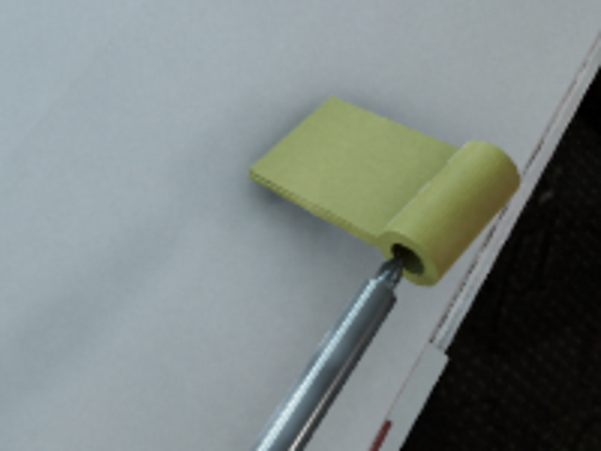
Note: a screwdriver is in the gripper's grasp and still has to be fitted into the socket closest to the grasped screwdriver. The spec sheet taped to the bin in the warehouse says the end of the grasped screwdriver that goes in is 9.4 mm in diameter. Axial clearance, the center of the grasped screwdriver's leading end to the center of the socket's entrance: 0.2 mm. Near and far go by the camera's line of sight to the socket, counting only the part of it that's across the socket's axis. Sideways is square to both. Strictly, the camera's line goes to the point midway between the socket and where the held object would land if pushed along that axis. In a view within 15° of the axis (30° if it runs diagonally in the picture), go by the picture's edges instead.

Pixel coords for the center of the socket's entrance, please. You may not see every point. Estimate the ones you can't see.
(407, 259)
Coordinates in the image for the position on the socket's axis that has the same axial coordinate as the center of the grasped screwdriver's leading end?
(407, 260)
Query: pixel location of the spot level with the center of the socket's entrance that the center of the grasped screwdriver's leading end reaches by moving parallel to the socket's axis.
(402, 254)
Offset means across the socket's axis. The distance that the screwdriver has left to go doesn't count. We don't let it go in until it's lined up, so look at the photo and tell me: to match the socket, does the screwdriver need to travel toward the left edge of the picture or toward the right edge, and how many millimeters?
Toward the right edge, 1.6 mm
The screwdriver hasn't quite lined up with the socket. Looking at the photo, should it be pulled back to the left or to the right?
It should be pulled back to the right.
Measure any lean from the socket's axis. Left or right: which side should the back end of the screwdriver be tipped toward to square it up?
Left
